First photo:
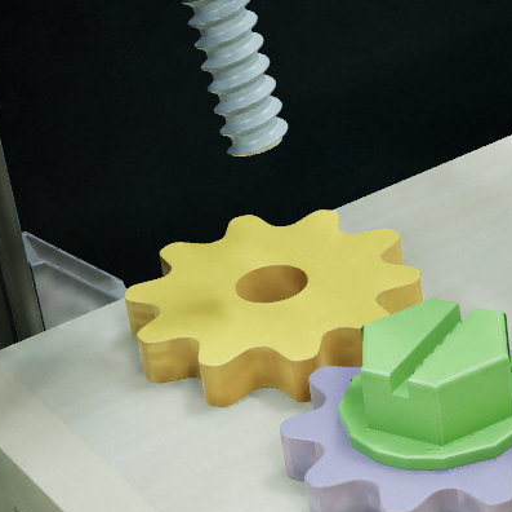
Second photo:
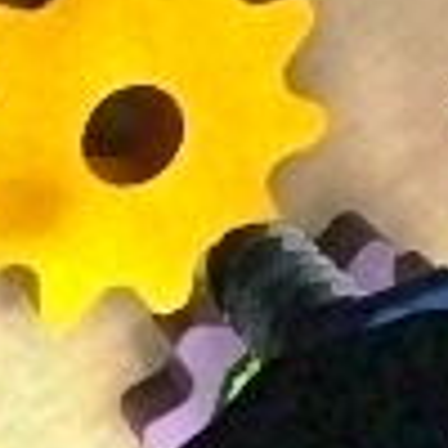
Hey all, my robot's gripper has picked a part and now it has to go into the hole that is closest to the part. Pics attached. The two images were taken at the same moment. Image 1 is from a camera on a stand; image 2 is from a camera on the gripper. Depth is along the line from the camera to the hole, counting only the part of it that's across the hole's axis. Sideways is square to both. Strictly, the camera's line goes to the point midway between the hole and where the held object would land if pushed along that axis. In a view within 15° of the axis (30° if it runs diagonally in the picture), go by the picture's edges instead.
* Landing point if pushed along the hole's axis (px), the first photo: x=280, y=290
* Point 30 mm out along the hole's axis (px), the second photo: x=242, y=250
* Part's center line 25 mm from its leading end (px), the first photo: x=218, y=12
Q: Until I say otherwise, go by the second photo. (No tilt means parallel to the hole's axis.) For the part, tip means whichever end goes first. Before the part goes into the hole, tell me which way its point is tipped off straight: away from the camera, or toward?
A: Away
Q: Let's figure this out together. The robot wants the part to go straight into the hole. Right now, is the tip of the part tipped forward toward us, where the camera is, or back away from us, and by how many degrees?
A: Back away from us, 12 degrees.
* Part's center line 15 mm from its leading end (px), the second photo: x=303, y=326
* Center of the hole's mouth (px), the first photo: x=271, y=283
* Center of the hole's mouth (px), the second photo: x=133, y=136
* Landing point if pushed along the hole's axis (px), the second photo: x=145, y=156
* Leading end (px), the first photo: x=257, y=147
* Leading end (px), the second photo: x=251, y=269
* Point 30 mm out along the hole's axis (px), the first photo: x=248, y=137
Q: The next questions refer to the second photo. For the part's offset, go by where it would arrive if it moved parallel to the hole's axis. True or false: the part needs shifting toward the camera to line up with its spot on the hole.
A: True
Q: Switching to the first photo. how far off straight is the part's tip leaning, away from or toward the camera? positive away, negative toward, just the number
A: -9°
